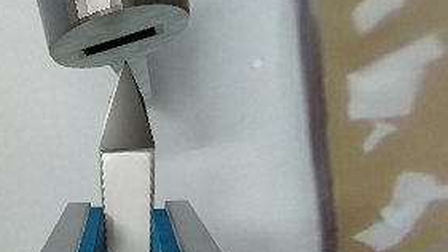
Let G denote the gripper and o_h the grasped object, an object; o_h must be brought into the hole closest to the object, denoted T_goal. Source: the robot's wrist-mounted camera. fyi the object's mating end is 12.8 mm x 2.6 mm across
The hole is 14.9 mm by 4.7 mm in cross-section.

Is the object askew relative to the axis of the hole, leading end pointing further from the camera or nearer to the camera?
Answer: Nearer
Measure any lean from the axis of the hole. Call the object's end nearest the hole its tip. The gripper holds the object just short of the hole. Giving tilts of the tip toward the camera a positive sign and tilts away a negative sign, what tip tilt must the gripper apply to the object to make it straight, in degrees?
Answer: -3.2°
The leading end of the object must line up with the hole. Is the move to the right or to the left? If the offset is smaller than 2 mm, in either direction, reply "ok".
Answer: ok
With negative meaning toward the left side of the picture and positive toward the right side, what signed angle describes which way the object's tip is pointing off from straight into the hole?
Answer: +10.7°
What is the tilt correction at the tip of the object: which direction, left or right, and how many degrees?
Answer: Left, 10.7°
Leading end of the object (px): (125, 59)
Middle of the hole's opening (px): (119, 42)
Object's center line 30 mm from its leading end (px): (128, 206)
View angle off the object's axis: 78.7°
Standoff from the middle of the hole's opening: 0.003 m
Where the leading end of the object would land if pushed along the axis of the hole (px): (122, 41)
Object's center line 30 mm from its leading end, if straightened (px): (151, 204)
